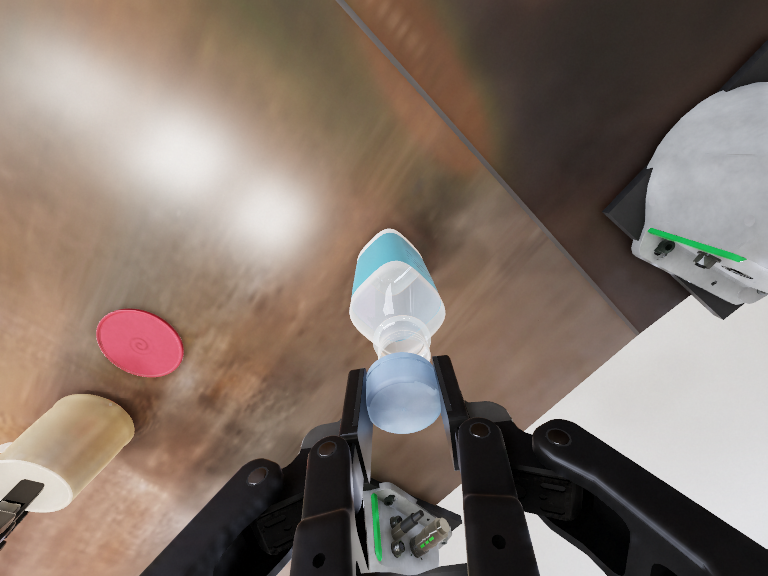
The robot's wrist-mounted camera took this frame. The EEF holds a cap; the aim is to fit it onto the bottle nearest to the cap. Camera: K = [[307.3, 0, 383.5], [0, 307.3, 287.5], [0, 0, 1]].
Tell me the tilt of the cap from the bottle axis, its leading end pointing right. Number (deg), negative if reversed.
0.5
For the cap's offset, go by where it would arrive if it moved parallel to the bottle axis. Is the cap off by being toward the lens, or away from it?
Toward the lens, 6 mm.
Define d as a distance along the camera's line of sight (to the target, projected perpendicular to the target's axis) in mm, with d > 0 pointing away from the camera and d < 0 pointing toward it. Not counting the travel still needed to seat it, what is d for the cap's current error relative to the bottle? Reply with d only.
-6
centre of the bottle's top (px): [404, 359]
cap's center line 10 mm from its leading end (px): [403, 397]
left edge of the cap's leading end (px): [365, 384]
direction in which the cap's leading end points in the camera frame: [-0.03, -0.44, 0.90]
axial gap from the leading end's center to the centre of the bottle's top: 22 mm
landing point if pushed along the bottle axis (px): [397, 350]
